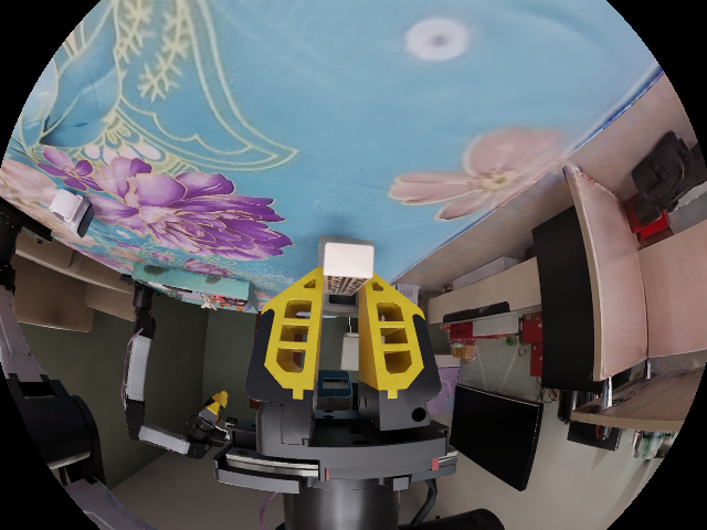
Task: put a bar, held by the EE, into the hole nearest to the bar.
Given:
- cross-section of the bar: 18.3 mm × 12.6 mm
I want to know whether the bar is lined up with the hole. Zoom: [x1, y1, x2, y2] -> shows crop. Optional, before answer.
[280, 200, 400, 320]
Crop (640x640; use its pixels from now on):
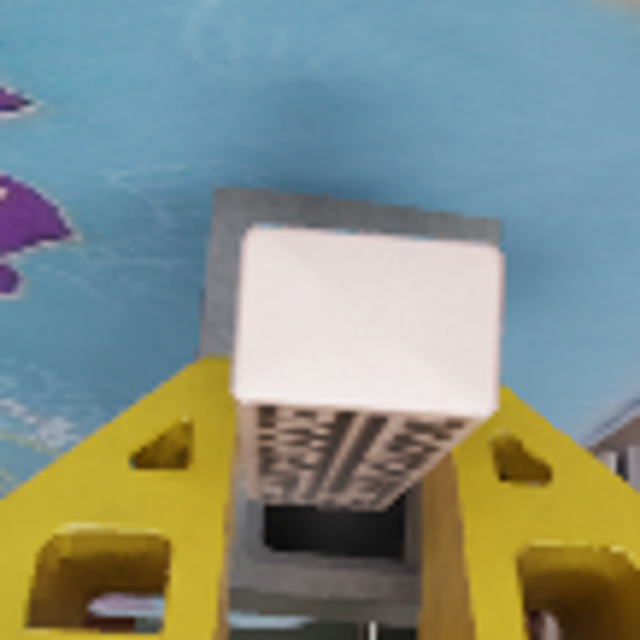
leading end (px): (317, 456)
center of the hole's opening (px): (348, 495)
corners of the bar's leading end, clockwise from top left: (251, 403), (390, 413), (384, 510), (244, 501)
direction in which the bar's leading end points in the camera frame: [-0.10, 0.20, 0.98]
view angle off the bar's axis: 7°
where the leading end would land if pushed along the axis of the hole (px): (315, 465)
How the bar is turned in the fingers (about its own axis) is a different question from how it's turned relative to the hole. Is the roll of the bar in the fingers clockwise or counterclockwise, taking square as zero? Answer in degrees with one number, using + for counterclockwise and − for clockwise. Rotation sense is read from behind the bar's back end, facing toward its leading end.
-2
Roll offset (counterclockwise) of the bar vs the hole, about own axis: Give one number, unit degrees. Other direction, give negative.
1
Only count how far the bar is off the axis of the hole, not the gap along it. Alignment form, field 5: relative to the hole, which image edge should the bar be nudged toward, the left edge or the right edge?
Right edge
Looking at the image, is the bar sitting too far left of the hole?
Yes
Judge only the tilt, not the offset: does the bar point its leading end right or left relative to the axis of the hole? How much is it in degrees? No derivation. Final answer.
right, 1°
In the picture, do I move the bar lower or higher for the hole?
Move it lower in the picture.
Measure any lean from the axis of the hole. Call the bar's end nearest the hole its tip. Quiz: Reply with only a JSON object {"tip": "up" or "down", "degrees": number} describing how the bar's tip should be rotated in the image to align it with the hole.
{"tip": "down", "degrees": 5}
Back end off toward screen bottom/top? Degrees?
Toward screen bottom, 5°
